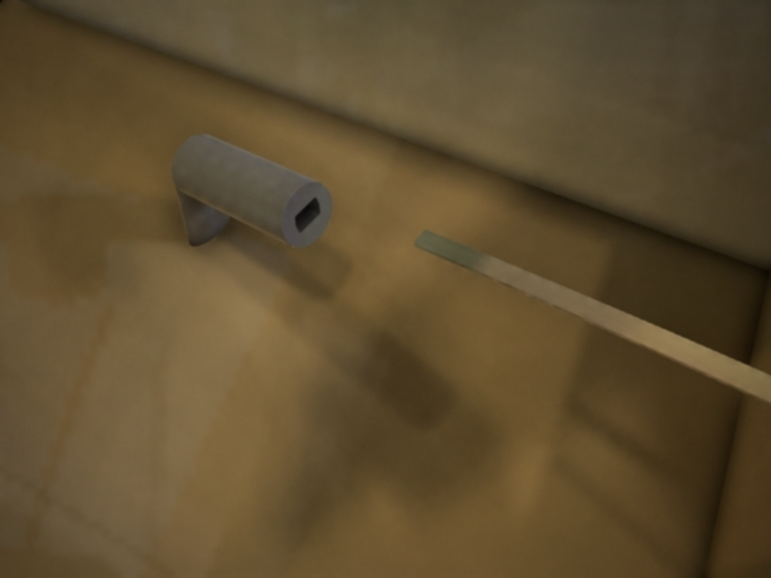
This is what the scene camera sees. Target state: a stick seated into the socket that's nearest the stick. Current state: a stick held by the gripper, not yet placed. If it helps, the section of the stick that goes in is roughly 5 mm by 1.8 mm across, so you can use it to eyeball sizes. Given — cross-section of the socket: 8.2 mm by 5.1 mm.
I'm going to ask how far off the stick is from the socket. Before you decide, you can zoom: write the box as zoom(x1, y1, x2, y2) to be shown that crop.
zoom(290, 60, 580, 350)
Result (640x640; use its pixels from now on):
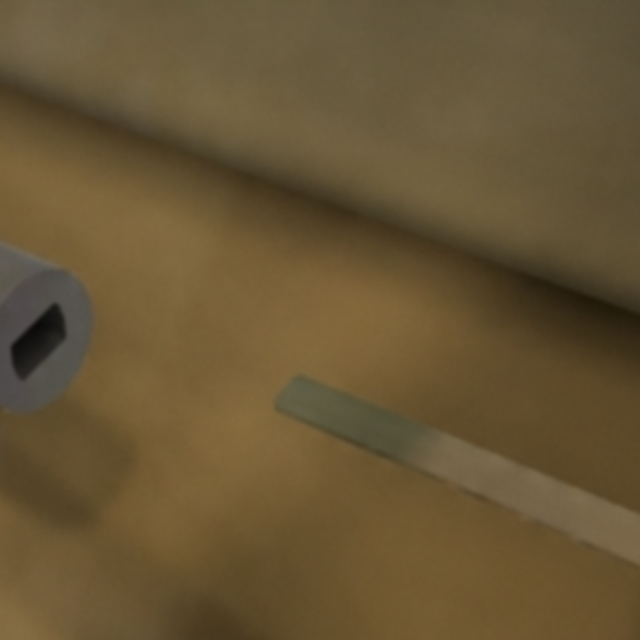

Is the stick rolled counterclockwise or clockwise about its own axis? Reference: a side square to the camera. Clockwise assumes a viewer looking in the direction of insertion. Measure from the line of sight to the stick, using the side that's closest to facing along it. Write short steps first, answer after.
Across its leading end, its midline runs from (271, 408) to (300, 375)
Square to the camera, that would run from (276, 412) to (295, 371)
So it's rolled about 24° clockwise
Answer: Clockwise

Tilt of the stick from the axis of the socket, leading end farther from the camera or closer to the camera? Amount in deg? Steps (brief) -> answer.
Leading end at (285, 391)
30 mm back along its center line: (506, 492)
If it were straight, that would be at (527, 497)
The difference has a component of 18.9 px closer to the camera
At about 4.96 px/mm, that's 18.9 / 4.96 = 3.8 mm
Its back end leans asin(3.8 / 30) = 7° that way, so its leading end points farther from the camera
Answer: Farther, 7°

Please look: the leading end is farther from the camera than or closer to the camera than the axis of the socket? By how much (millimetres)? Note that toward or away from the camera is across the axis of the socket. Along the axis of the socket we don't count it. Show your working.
Leading end at (285, 391), socket at (38, 342)
Gap along the axis ≈ 26.3 mm
Pushed straight in, it lands at (104, 312)
Its miss has a component of 48.5 px farther from the camera
Scale that way ≈ 6.03 px/mm
Offset = 48.5 / 6.03 = 8.0 mm
Answer: Farther, 8.0 mm

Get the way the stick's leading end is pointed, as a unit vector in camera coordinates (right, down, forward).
[-0.66, -0.35, 0.67]

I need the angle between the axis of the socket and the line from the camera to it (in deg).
49°
